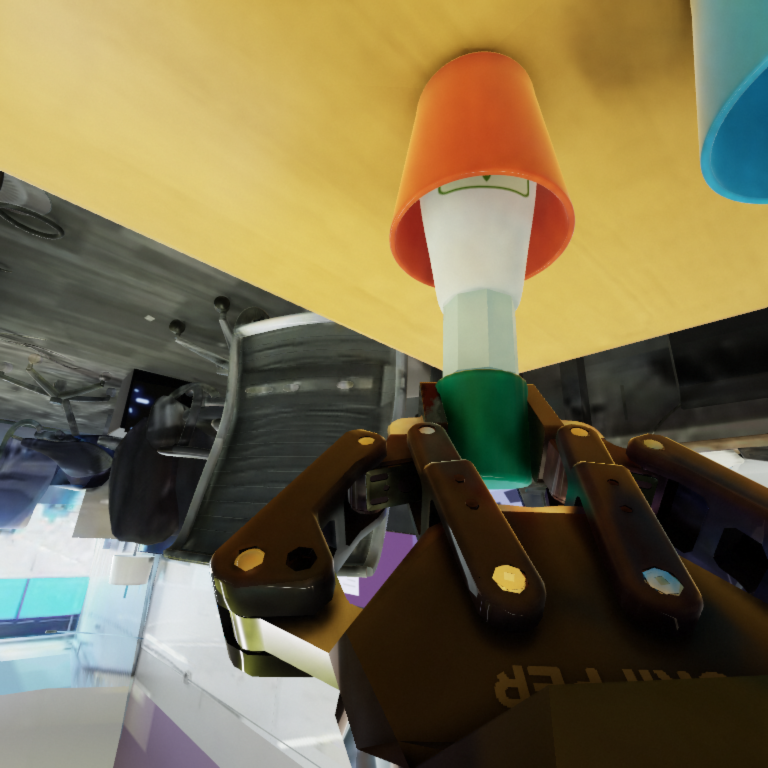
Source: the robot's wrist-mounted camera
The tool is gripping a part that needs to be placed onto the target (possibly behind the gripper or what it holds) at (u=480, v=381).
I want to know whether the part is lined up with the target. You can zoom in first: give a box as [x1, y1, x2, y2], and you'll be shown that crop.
[380, 340, 550, 510]
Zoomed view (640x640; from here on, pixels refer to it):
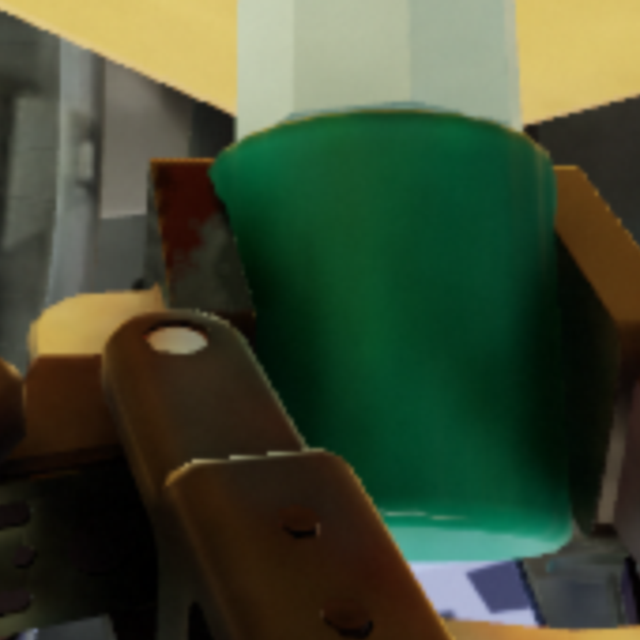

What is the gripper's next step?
It's lined up and straight, so slide it straight on.
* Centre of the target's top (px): (379, 156)
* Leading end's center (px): (376, 165)
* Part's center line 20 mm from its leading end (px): (382, 356)
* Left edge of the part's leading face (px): (207, 170)
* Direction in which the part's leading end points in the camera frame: [0.05, -0.94, 0.34]
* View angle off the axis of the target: 69°

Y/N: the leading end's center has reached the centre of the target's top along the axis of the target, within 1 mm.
Yes
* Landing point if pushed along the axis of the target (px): (375, 158)
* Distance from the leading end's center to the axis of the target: 0.6 mm
